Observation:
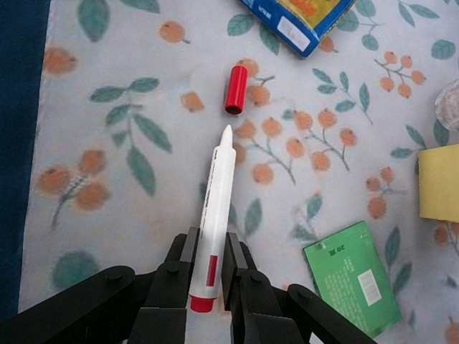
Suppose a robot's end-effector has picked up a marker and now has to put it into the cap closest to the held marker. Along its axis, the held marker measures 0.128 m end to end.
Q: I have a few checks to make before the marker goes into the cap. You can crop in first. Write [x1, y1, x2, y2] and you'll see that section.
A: [180, 70, 280, 170]
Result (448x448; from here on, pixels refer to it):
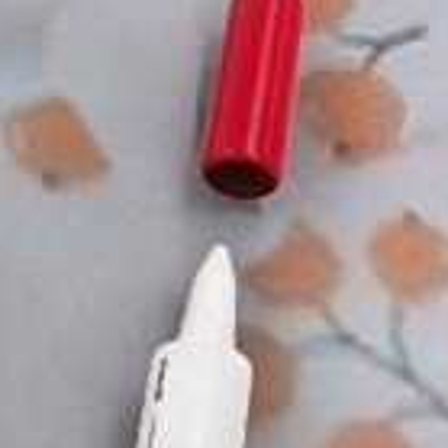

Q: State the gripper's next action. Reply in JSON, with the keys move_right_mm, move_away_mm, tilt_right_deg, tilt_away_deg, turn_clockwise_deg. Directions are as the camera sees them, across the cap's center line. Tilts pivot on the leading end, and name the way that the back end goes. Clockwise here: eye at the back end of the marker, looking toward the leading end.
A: {"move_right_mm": 1.6, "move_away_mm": -2.4, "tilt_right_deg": 0, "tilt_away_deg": 15, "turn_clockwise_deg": 0}

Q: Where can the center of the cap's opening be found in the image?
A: (239, 180)

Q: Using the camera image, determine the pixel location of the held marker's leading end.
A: (220, 249)

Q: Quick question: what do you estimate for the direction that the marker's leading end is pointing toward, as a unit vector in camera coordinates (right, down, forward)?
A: [0.12, -0.91, 0.40]

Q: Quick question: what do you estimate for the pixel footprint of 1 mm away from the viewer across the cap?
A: 2.6

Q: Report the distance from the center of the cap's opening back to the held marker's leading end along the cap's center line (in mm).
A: 13.4 mm

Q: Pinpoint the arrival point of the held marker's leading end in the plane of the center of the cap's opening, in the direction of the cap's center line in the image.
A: (230, 185)

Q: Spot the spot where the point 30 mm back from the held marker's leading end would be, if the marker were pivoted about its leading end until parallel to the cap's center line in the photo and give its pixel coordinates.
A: (196, 400)
